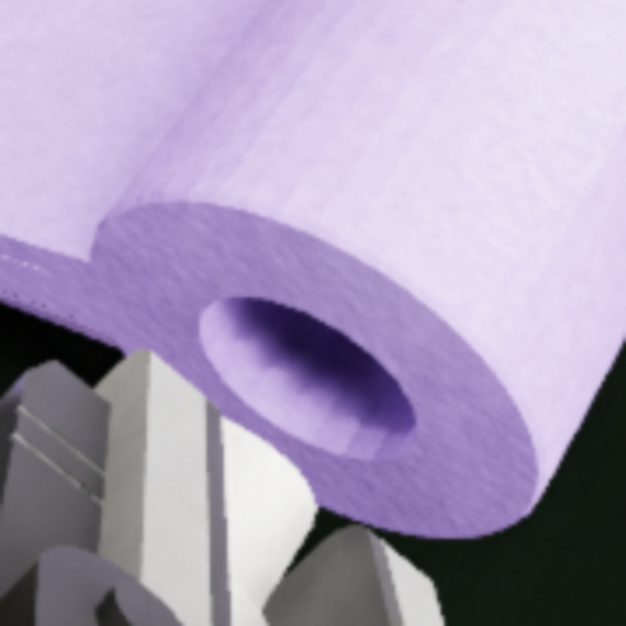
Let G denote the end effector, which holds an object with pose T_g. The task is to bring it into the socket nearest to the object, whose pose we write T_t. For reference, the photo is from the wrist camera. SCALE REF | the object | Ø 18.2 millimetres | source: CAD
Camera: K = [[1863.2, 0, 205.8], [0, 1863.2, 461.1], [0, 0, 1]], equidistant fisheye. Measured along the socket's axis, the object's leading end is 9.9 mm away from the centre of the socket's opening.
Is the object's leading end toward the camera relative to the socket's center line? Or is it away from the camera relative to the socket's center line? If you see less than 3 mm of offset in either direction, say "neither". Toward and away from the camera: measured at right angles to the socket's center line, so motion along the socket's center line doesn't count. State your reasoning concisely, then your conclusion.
Leading end at (234, 463), socket at (306, 381)
Gap along the axis ≈ 9.9 mm
Pushed straight in, it lands at (296, 367)
Its miss has a component of 6.5 px toward the camera
Scale that way ≈ 5.73 px/mm
Offset = 6.5 / 5.73 = 1.1 mm
Final answer: neither
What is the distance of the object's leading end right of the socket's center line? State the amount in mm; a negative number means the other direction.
-1.3
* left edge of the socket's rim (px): (201, 314)
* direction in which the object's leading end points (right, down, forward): [0.50, -0.78, 0.37]
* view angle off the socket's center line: 63°
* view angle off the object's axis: 68°
